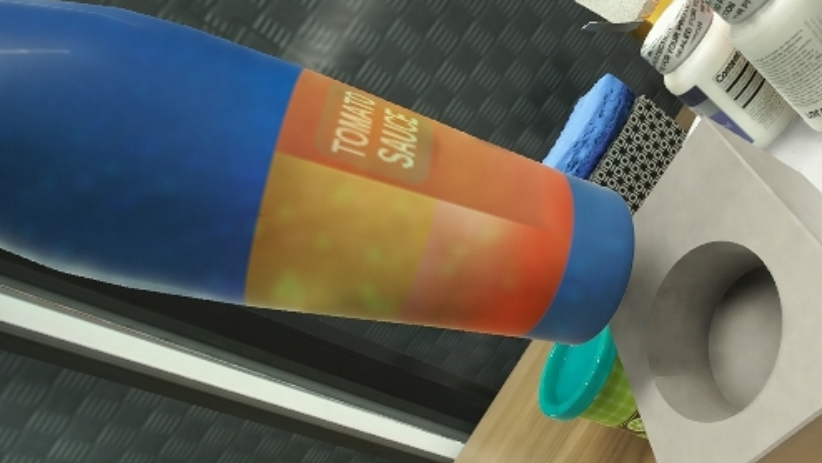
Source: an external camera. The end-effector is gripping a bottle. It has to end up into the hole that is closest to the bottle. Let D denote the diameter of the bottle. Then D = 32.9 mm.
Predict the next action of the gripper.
Shift the bottle 7.0 mm toward the bottom of the picture and 21.2 mm toward the viewer. Then guide it straight in.
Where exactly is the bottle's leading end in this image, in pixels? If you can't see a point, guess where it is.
(589, 267)
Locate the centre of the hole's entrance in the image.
(703, 328)
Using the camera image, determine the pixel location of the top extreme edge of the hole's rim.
(722, 240)
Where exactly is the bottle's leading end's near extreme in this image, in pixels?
(636, 274)
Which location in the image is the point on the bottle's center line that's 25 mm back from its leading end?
(468, 236)
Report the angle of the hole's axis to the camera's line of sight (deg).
44
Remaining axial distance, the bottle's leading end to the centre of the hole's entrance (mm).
14.8 mm
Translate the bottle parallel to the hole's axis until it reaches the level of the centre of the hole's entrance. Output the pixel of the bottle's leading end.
(645, 280)
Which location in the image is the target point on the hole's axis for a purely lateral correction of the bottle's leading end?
(642, 317)
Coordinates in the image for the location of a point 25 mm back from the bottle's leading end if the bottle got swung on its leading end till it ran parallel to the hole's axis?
(467, 237)
